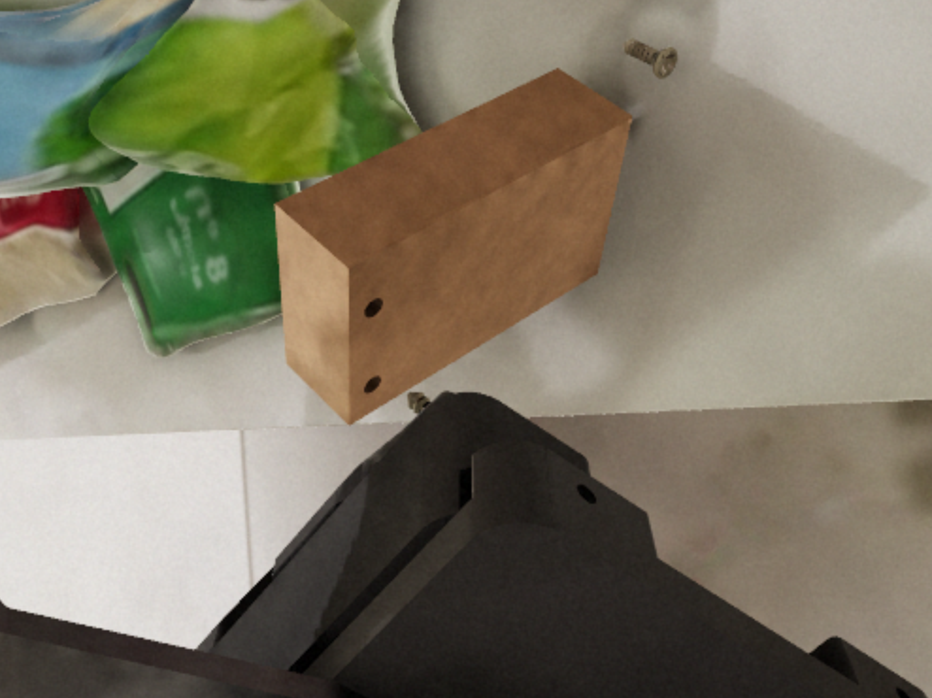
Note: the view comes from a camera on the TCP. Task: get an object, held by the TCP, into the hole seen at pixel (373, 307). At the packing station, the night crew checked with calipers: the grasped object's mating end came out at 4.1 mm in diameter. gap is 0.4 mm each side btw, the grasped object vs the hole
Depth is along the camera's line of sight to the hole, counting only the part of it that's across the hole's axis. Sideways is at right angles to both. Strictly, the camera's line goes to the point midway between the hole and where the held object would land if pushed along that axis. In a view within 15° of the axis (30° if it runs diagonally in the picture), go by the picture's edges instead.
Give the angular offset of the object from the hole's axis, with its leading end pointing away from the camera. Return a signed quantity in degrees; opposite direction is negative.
-3.4
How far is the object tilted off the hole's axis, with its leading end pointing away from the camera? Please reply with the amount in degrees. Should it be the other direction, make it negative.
-3.4
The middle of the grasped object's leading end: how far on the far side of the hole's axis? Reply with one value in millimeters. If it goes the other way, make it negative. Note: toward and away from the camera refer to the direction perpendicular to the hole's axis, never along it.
-4
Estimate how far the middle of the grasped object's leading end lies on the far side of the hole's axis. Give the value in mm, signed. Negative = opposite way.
-4
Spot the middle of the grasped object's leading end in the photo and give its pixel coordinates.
x=409, y=394
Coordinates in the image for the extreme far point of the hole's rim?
x=378, y=312
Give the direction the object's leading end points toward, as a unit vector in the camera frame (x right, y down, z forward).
[-0.68, -0.59, 0.43]
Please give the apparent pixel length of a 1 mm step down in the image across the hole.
4.8
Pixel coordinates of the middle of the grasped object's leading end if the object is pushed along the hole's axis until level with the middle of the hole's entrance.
x=339, y=329
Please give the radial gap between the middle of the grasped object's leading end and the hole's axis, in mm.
9 mm
